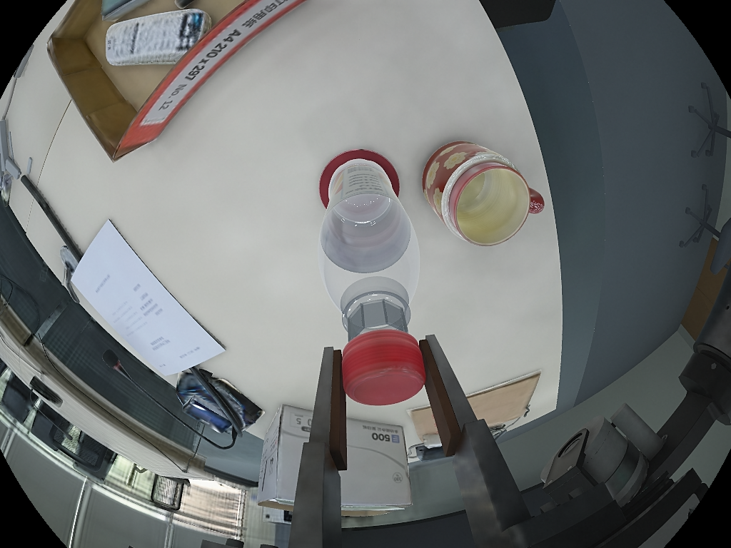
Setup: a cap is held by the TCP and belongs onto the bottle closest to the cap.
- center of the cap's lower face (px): (380, 352)
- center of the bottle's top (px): (380, 344)
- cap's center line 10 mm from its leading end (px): (383, 373)
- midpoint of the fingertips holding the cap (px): (381, 357)
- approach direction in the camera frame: [-0.06, -0.57, 0.82]
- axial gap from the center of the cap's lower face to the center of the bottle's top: 4.3 mm
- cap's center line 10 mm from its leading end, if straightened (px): (383, 372)
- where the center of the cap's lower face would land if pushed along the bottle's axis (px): (379, 345)
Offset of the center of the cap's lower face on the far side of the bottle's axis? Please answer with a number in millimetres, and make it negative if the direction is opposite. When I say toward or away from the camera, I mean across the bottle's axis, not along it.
0.6
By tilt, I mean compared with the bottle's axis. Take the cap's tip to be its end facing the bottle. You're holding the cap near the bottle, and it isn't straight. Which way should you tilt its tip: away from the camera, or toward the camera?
away
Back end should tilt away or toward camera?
toward
